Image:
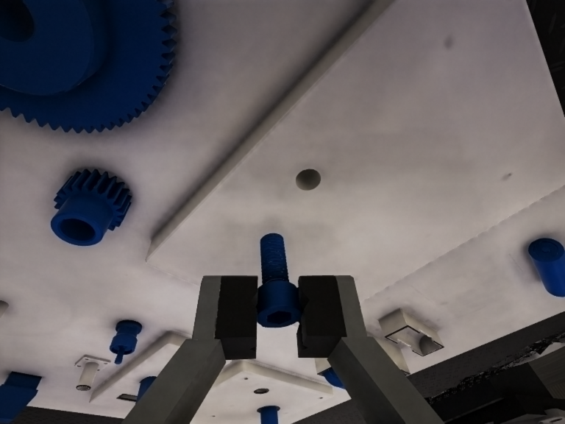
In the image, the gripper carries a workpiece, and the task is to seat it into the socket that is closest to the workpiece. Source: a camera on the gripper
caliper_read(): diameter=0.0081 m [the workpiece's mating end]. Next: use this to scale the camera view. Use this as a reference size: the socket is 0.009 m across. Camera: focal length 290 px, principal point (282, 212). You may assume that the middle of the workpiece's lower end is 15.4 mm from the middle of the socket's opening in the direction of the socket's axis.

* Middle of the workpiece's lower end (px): (271, 240)
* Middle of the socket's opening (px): (308, 180)
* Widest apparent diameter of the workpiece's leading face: 24 px
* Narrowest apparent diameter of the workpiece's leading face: 15 px
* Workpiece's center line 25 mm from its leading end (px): (277, 307)
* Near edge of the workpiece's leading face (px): (269, 232)
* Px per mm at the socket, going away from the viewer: 2.3
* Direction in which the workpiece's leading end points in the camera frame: [-0.10, -0.68, 0.72]
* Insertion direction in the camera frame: [-0.10, -0.64, 0.76]
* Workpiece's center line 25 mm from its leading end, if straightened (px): (278, 304)

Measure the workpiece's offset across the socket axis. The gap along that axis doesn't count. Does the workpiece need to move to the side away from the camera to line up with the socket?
No

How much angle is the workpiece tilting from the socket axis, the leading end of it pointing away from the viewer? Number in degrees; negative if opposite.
-3.2

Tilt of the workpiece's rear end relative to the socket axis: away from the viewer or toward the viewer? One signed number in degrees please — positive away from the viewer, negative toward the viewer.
3.2
